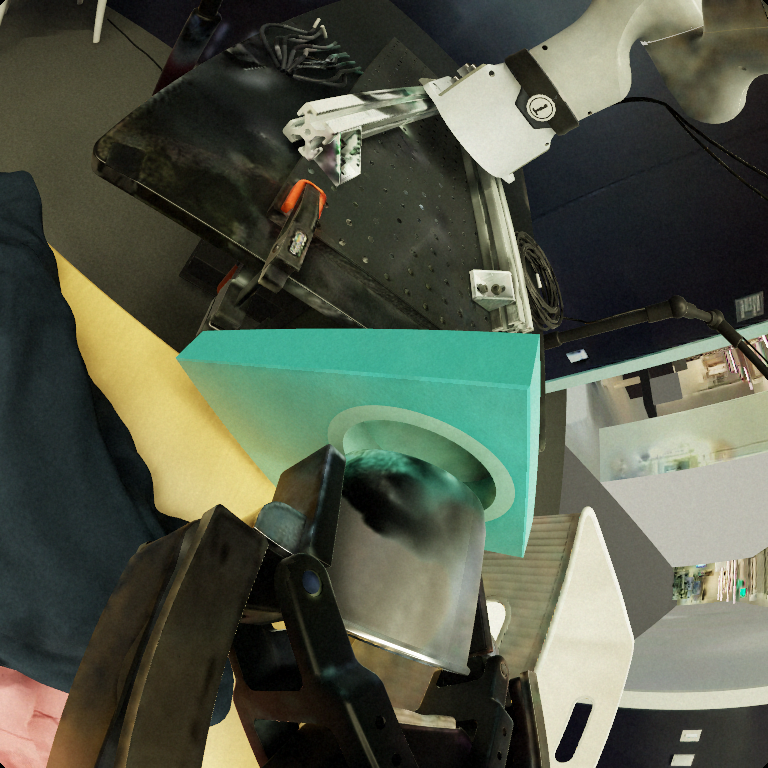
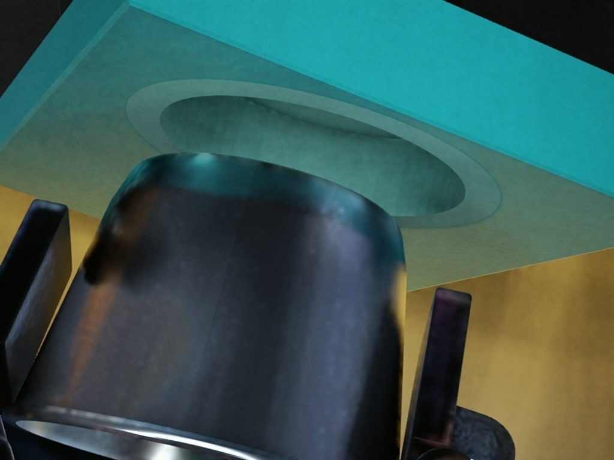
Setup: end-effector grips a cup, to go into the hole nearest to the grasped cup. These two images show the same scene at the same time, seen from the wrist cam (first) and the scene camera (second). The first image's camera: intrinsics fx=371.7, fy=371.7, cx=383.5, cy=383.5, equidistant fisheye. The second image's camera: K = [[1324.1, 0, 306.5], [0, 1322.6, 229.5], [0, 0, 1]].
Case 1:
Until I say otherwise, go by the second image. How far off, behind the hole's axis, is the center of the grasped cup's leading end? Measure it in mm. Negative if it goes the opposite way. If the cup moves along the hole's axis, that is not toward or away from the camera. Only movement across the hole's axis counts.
-7.1
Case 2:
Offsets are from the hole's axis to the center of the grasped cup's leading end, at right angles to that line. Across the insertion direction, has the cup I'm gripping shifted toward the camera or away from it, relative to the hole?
It has shifted toward the camera.
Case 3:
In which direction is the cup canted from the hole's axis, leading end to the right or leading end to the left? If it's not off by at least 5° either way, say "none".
none
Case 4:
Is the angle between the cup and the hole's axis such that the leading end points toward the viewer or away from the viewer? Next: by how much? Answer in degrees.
away, 1°
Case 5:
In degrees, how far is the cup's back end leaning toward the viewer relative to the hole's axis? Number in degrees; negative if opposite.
1
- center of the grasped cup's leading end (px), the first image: (410, 493)
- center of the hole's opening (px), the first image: (416, 475)
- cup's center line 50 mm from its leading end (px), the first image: (354, 618)
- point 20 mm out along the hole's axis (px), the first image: (397, 516)
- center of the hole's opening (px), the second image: (311, 161)
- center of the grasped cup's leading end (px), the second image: (267, 201)
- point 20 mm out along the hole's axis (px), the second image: (288, 248)
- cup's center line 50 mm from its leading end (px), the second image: (209, 439)
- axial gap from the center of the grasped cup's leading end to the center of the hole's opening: 13.1 mm
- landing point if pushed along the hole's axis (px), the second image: (283, 143)
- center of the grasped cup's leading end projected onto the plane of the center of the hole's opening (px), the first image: (422, 465)
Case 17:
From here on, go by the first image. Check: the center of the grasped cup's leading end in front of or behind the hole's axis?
in front
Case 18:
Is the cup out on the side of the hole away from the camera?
No
